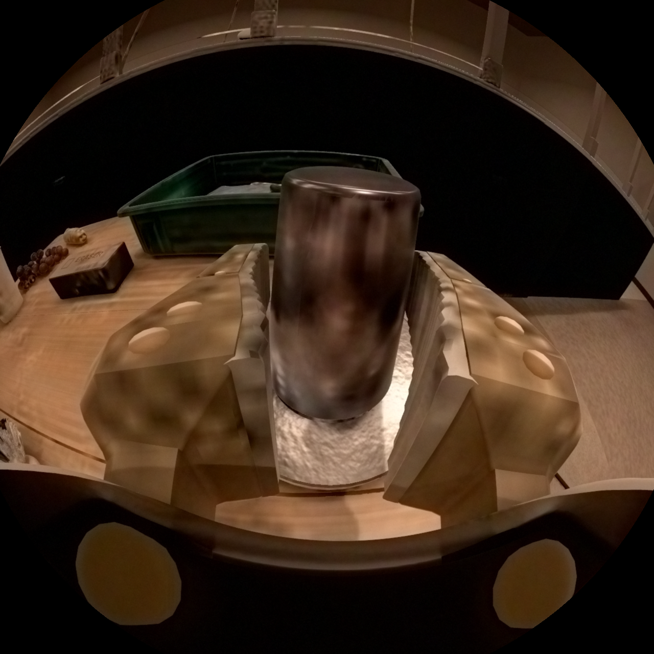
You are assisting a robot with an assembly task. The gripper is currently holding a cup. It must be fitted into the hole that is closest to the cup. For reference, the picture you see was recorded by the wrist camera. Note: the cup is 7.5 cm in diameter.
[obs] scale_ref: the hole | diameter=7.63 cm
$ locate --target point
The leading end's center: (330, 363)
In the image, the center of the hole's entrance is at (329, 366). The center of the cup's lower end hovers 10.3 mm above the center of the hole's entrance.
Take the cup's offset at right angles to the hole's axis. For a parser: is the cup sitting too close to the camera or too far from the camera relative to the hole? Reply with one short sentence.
It is too close to the camera.

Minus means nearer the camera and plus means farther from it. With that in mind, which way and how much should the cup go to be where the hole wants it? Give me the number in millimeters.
+4.3 mm

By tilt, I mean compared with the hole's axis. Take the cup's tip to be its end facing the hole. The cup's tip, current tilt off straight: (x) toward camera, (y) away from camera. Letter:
x

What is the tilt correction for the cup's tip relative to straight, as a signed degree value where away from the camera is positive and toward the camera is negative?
+5°
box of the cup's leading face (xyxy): [267, 320, 392, 420]
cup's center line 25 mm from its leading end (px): (334, 333)
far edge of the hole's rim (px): (335, 322)
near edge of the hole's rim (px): (322, 422)
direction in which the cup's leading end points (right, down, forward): [-0.07, 0.72, 0.69]
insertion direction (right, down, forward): [-0.06, 0.65, 0.75]
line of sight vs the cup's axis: 38 degrees
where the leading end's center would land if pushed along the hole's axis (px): (329, 371)
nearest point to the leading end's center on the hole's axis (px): (330, 357)
